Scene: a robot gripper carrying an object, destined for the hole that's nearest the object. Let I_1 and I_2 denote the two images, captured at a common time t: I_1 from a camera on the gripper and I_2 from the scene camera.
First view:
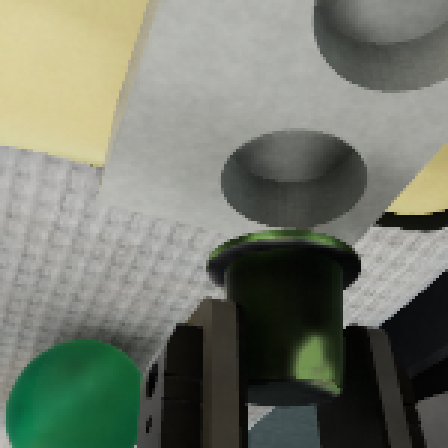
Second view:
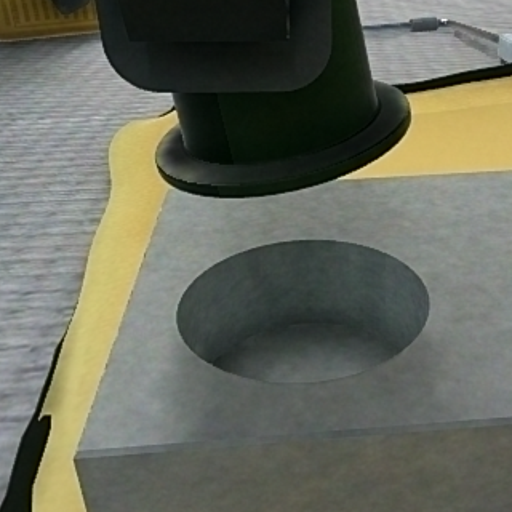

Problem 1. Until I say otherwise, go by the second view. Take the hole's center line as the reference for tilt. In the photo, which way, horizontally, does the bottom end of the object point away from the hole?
Right
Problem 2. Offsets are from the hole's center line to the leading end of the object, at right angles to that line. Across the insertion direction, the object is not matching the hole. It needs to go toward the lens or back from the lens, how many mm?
Toward the lens, 2.9 mm.
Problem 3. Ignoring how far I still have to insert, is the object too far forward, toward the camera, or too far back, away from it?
It's too far back.
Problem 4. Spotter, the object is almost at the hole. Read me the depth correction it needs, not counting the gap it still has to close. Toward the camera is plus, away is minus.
+2.9 mm
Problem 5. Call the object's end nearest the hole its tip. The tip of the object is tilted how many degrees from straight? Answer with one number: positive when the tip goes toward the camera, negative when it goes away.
-3°
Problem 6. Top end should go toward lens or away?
away
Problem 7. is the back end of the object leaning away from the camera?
no
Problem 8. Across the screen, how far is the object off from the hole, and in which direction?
1.3 mm to the left
